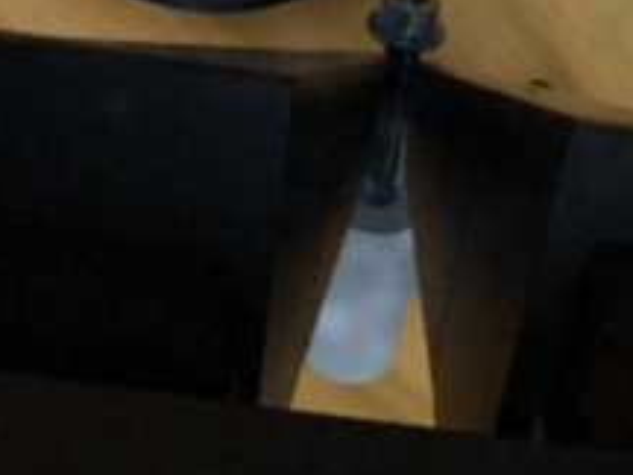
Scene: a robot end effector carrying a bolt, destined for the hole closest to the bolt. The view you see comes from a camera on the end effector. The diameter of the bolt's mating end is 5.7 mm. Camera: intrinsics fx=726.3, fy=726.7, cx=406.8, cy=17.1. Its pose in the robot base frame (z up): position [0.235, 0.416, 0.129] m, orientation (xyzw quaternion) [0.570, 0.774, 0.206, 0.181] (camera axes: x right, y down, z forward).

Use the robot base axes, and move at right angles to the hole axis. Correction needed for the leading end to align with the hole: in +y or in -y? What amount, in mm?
-y, 0.4 mm
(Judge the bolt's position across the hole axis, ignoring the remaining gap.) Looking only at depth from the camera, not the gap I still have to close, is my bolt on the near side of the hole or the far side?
It's on the far side.
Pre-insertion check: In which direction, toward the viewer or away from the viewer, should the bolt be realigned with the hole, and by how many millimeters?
Toward the viewer, 1.9 mm
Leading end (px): [381, 173]
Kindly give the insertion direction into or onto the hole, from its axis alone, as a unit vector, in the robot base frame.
[0.99, 0.14, 0.00]
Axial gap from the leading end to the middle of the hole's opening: 2.7 mm
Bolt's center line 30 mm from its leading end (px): [406, 31]
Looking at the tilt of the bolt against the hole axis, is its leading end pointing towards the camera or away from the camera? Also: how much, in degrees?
Towards, 4°
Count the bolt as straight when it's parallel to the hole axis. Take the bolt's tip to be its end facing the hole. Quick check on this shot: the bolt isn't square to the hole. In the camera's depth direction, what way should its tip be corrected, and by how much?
Away from the camera, 4°
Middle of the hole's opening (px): [376, 191]
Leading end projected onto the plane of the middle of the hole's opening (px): [379, 184]
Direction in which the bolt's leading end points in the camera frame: [-0.15, 0.87, 0.47]
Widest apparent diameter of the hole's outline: 43 px
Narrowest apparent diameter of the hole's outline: 31 px
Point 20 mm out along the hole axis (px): [392, 105]
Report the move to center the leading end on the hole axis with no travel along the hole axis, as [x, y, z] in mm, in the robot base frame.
[0.1, -0.4, 1.8]
